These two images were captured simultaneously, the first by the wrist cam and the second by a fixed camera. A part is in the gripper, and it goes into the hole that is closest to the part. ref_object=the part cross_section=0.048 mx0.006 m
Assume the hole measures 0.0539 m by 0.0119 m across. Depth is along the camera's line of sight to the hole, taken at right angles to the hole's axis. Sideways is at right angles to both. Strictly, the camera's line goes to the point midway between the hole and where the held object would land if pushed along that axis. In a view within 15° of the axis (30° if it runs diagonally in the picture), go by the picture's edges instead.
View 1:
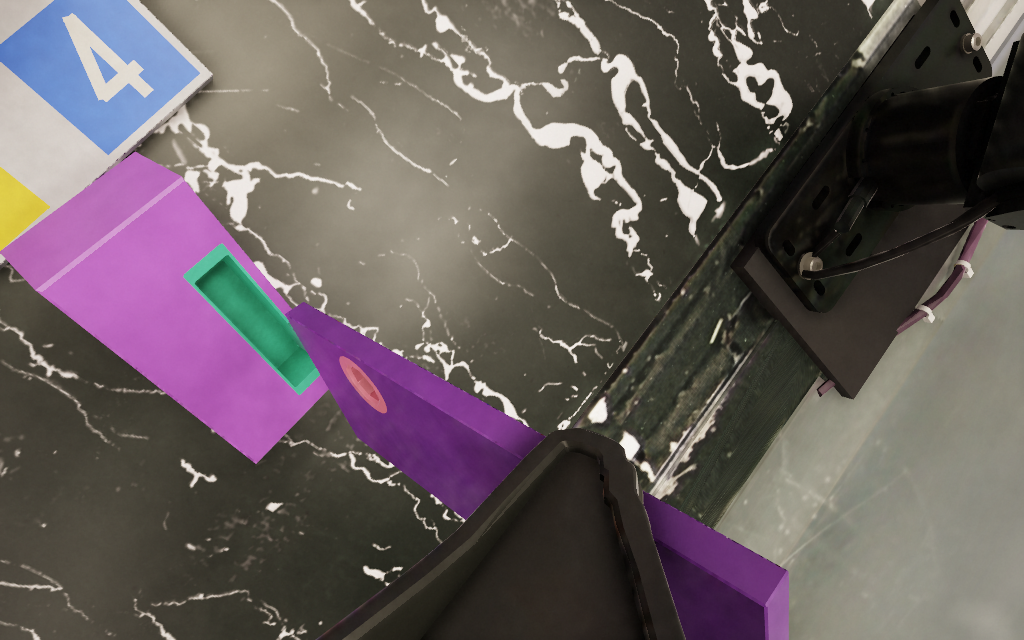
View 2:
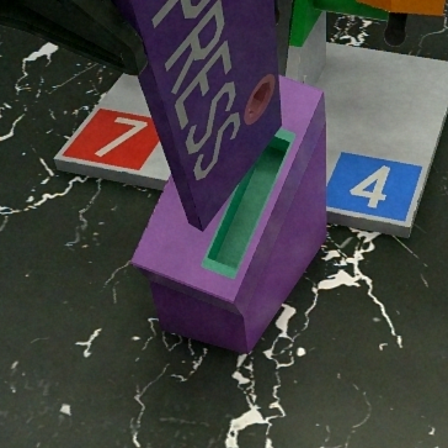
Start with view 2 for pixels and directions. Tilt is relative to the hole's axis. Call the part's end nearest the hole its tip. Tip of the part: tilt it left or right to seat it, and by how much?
Right by 5°
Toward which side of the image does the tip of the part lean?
Left
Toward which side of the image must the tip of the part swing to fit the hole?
Right
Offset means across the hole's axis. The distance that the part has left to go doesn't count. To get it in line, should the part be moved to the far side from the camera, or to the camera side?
To the far side from the camera, 1.6 mm.
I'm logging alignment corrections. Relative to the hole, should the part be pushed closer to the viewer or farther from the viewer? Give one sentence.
It should be pushed farther from the viewer.
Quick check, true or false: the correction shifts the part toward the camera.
False
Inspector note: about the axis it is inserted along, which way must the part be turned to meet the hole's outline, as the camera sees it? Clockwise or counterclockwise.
counterclockwise
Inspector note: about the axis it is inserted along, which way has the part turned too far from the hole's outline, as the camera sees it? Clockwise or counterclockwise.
clockwise
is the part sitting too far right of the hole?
no
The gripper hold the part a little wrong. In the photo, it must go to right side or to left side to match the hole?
Right side
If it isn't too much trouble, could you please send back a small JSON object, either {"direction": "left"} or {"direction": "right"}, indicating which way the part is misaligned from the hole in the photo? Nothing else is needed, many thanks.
{"direction": "left"}
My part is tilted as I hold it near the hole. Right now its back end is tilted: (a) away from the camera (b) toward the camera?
a
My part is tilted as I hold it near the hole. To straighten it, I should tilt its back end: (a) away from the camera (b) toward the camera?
b
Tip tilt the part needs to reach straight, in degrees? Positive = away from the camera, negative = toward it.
+6°
